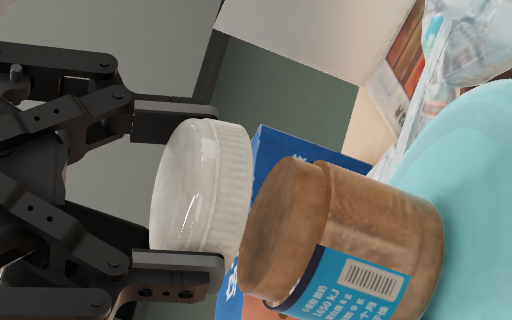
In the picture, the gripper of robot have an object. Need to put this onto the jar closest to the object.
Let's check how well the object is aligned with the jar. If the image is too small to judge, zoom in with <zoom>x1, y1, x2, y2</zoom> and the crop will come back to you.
<zoom>130, 80, 370, 320</zoom>
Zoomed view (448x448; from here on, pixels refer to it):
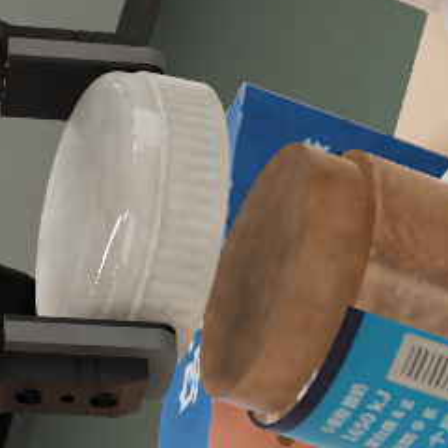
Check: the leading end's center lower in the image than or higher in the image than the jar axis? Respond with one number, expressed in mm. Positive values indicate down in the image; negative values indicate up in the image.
-2.0
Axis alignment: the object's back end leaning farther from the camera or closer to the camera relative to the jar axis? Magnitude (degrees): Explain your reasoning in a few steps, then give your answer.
Leading end at (175, 232)
20 mm back along its center line: (93, 217)
If it were straight, that would be at (95, 204)
The difference has a component of 1.2 px closer to the camera
At about 0.91 px/mm, that's 1.2 / 0.91 = 1.3 mm
Its back end leans asin(1.3 / 20) = 4° that way, so its leading end points farther from the camera
Answer: Closer, 4 degrees
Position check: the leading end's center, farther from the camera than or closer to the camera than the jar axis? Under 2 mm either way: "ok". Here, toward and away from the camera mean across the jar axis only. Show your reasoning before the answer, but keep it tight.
Leading end at (175, 232), jar at (254, 268)
Gap along the axis ≈ 18.5 mm
Pushed straight on, it lands at (248, 257)
Its miss has a component of 9.1 px farther from the camera
Scale that way ≈ 1.21 px/mm
Offset = 9.1 / 1.21 = 7.5 mm
Answer: Farther
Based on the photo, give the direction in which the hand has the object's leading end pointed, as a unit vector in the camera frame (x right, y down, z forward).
[0.93, 0.18, 0.32]
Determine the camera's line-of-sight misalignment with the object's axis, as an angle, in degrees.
72 degrees
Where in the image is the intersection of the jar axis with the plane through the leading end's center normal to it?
(180, 243)
